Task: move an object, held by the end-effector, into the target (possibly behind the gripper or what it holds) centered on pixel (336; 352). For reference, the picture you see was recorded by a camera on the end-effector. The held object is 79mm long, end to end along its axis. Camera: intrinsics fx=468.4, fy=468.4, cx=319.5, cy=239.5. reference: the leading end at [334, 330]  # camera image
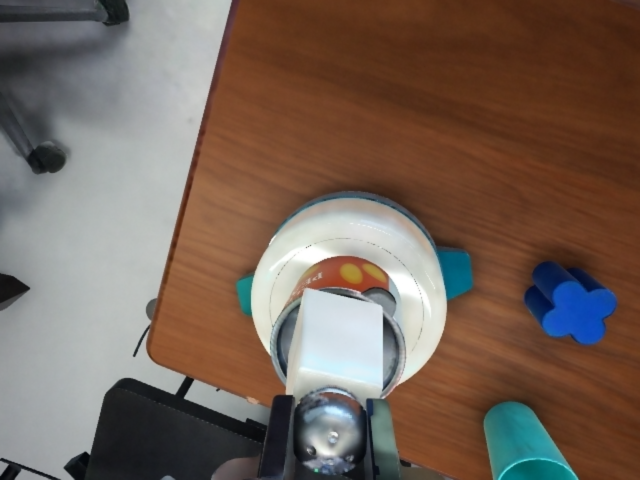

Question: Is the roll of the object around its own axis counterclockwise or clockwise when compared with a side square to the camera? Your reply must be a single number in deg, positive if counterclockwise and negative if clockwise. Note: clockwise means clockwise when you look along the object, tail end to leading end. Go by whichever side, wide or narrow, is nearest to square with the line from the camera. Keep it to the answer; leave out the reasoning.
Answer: -11
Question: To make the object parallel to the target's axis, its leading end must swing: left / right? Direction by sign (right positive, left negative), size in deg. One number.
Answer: 5
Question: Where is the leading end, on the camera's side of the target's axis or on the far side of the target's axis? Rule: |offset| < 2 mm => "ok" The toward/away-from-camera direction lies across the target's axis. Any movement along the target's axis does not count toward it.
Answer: Camera's side
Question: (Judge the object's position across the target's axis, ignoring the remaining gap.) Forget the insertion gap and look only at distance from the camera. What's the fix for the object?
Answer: Move it away from the camera.
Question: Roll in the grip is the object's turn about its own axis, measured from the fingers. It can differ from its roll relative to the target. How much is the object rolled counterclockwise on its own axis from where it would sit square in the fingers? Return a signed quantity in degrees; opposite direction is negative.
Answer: -12
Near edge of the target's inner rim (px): [349, 297]
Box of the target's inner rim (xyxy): [276, 295, 397, 406]
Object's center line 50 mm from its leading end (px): [331, 396]
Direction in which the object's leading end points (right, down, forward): [0.05, -0.27, 0.96]
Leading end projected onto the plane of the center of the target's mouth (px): [336, 323]
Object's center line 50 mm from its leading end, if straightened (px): [318, 393]
